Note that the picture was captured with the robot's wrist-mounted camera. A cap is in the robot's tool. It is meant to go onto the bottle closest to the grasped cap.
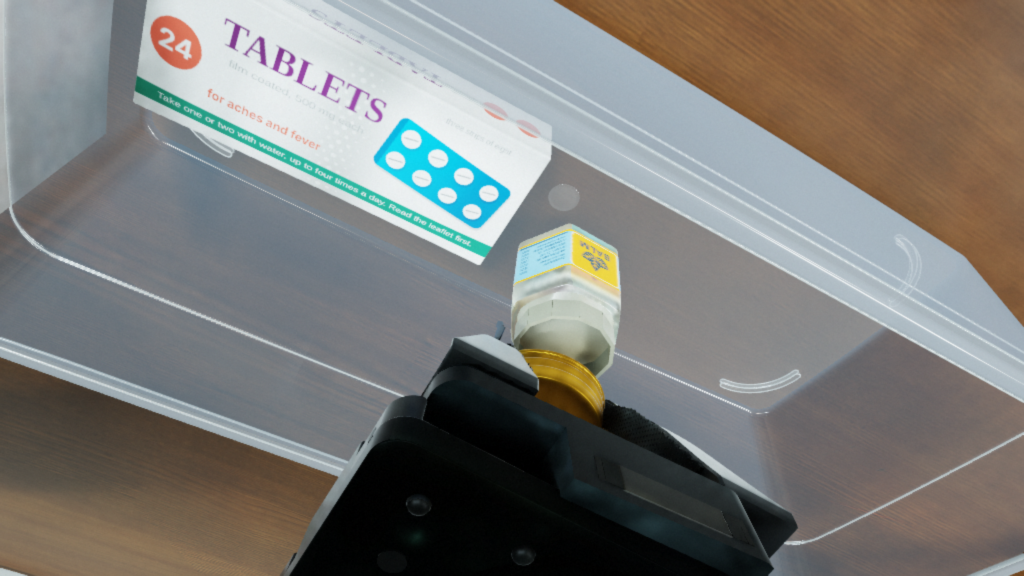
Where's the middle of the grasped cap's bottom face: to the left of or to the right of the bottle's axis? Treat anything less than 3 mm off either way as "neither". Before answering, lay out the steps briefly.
Leading end at [540, 397], bottle at [563, 352]
Gap along the axis ≈ 21.3 mm
Pushed straight on, it lands at [543, 348]
Its miss has a component of 20.3 px to the left
Scale that way ≈ 2.91 px/mm
Offset = 20.3 / 2.91 = 7.0 mm
=> Left
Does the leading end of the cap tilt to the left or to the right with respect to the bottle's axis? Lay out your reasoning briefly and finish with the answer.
Leading end at [540, 397]
10 mm back along its center line: [536, 420]
If it were straight, that would be at [538, 422]
The difference has a component of 2.2 px to the left
At about 3.27 px/mm, that's 2.2 / 3.27 = 0.7 mm
Its tail end leans asin(0.7 / 10) = 4° that way, so its leading end points to the right
=> Right
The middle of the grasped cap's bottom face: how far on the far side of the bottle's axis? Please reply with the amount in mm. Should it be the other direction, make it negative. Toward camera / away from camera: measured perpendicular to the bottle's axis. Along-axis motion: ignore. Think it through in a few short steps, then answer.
Leading end at [540, 397], bottle at [563, 352]
Gap along the axis ≈ 21.3 mm
Pushed straight on, it lands at [543, 348]
Its miss has a component of 2.6 px nearer to the camera
Scale that way ≈ 2.02 px/mm
Offset = 2.6 / 2.02 = 1.3 mm
=> -1.3
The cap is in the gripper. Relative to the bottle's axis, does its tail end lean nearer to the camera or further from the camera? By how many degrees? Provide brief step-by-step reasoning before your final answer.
If it were straight, the cap would be seen about 50° from end-on
It's seen about 46° from end-on
Its tail end leans 50 - 46 = 4° nearer to the camera, so its leading end points further from the camera
=> 4 degrees nearer
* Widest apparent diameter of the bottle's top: 101 px
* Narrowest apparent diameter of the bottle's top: 70 px
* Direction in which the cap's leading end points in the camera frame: [0.15, -0.58, 0.80]
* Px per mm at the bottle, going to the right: 2.9
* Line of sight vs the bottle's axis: 46 degrees
